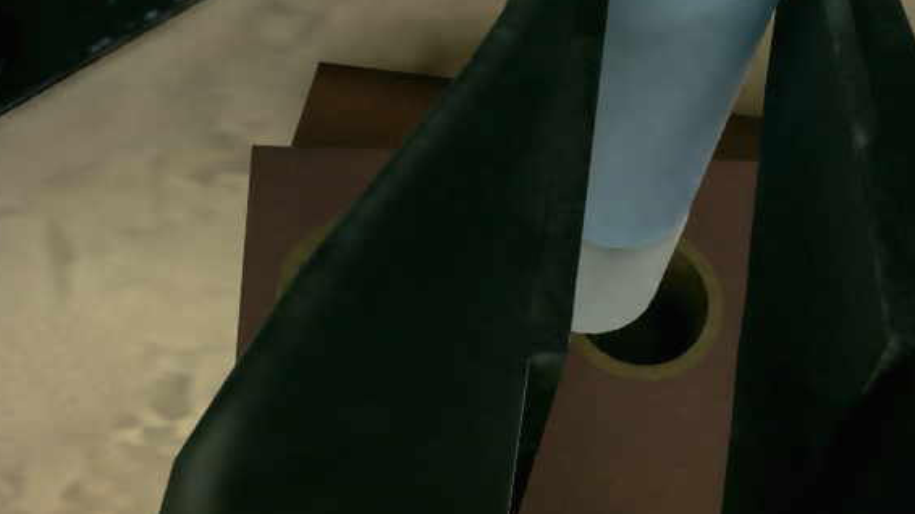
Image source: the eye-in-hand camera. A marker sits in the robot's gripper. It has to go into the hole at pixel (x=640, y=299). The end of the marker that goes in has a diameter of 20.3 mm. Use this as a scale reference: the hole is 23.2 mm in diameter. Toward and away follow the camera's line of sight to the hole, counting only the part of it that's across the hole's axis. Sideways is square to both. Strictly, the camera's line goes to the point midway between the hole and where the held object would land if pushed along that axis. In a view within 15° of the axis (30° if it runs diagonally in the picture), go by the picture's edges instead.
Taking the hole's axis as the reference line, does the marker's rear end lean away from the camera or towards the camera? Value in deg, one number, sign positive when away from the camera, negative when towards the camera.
4.5

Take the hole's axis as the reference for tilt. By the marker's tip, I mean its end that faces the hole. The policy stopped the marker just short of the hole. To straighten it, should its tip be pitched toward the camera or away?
Its tip should be pitched away from the camera.

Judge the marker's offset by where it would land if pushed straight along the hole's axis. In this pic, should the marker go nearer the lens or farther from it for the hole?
Farther

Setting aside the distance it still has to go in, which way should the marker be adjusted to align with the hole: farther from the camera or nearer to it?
Farther

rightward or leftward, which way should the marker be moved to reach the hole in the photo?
rightward

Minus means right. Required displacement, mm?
-9 mm
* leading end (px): [584, 273]
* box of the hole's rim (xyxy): [571, 236, 708, 365]
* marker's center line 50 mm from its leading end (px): [652, 66]
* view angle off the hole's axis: 24.4°
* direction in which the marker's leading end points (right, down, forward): [-0.12, 0.51, 0.85]
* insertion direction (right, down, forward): [-0.11, 0.44, 0.89]
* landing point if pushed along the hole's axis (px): [556, 352]
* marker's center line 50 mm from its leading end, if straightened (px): [649, 96]
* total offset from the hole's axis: 17 mm
